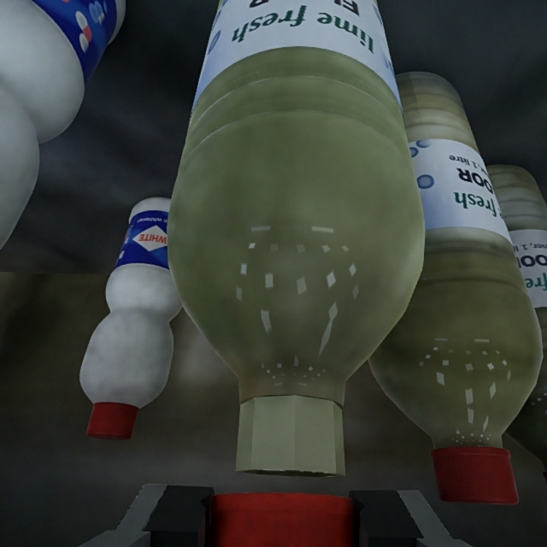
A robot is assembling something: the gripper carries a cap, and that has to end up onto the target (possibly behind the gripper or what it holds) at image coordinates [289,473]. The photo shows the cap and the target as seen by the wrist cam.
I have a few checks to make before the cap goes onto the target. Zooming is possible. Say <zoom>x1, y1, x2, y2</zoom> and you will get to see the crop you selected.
<zoom>180, 327, 400, 547</zoom>
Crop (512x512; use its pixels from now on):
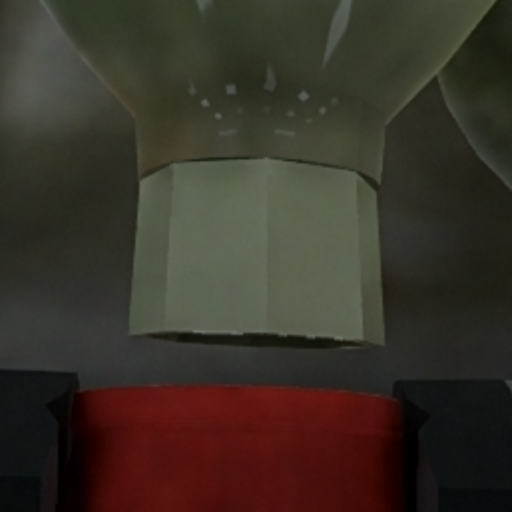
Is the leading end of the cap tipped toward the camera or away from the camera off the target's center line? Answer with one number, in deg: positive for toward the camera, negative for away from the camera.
-3.6
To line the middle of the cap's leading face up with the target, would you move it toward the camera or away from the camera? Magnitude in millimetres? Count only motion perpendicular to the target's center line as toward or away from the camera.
Hard to tell from this view: somewhere between 0.0 mm and 14.0 mm away. I'd look again from closer, or from another side.
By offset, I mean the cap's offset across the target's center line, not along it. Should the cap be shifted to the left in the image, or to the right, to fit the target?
It should be shifted to the right.
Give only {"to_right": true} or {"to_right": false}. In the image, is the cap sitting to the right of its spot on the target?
{"to_right": false}
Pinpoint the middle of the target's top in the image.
(255,341)
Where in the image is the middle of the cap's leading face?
(235,400)
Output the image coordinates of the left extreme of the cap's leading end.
(71,396)
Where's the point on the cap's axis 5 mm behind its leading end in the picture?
(234,464)
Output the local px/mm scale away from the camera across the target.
0.6
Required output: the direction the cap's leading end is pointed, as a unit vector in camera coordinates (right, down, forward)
[0.02, -0.82, 0.58]
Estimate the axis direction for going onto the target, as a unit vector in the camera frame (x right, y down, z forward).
[0.04, -0.85, 0.52]
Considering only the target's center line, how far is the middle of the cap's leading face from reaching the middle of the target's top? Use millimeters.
5.0 mm
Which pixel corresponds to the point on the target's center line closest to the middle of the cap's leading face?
(254,400)
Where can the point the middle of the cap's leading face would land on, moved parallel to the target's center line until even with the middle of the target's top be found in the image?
(236,339)
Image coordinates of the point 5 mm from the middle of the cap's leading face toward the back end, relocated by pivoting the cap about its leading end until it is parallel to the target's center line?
(233,464)
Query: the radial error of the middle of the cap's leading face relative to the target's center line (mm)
3.1
